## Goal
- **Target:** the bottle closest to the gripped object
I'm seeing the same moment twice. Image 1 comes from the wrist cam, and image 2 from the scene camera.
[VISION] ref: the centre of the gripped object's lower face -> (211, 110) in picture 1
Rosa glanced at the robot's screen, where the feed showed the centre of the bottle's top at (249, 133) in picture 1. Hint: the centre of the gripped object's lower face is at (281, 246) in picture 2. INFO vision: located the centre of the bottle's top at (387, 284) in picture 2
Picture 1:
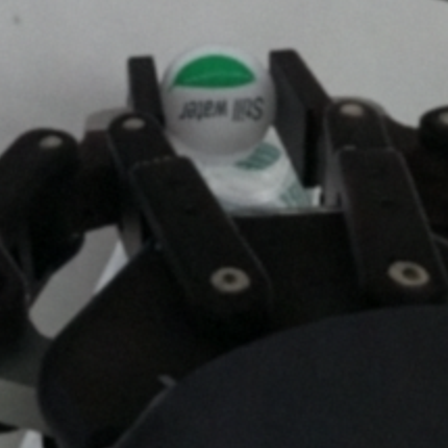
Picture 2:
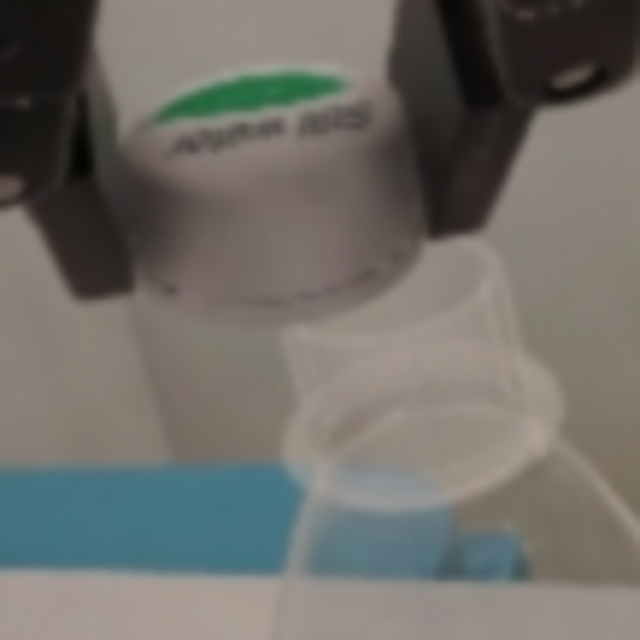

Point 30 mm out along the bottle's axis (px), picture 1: (254, 94)
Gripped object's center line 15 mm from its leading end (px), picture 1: (217, 97)
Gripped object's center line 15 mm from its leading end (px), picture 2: (263, 127)
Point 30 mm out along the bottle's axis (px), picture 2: (324, 26)
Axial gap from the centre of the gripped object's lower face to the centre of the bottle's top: 4.9 mm
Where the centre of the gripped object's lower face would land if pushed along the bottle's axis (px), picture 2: (292, 285)
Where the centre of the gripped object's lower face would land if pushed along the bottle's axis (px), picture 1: (211, 116)
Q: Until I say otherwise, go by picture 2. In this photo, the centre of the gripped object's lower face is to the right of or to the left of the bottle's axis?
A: Left
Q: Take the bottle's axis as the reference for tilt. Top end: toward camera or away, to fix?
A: away
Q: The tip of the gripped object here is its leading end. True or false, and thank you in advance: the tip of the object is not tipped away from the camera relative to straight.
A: False
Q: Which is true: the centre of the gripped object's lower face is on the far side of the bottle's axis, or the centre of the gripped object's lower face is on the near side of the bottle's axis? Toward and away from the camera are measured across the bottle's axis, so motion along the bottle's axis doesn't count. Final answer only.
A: Far side
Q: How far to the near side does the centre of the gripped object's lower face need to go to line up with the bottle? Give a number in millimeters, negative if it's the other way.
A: 5.8
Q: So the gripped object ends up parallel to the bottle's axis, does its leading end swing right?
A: Yes
